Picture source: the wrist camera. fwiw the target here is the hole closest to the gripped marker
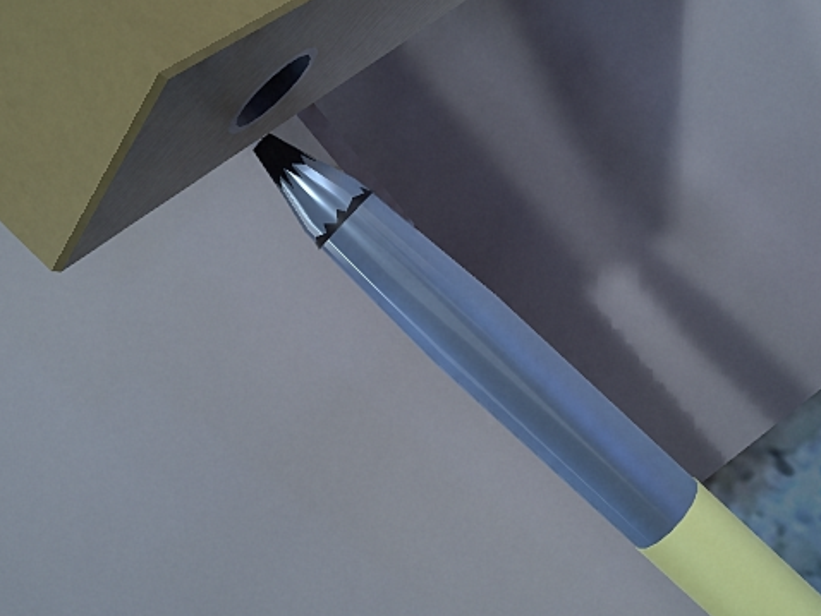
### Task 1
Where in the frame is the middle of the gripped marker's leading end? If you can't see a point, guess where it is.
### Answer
(261, 141)
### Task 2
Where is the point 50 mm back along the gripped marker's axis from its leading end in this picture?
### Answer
(655, 503)
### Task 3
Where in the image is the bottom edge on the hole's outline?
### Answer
(236, 126)
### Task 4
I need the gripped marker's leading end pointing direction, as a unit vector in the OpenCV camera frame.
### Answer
[-0.72, -0.68, -0.12]
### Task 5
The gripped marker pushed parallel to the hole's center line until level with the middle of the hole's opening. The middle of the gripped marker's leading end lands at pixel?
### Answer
(237, 118)
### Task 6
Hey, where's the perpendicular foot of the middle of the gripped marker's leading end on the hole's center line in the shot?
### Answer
(296, 113)
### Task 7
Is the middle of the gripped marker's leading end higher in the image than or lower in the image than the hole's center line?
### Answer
Lower
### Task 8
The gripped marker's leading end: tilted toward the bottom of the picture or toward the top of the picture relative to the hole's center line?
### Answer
Down
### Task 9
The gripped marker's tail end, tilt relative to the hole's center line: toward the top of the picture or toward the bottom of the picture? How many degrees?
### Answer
Up, 2°
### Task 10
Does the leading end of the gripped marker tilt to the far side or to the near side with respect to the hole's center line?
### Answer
Near side
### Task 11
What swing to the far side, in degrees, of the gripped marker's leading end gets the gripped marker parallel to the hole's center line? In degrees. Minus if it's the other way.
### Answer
4
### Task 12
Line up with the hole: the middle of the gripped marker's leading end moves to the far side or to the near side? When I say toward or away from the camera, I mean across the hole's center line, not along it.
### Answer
Far side
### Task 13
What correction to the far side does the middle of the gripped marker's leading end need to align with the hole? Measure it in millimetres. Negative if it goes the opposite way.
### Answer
2.2
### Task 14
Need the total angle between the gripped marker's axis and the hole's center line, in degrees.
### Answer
5°
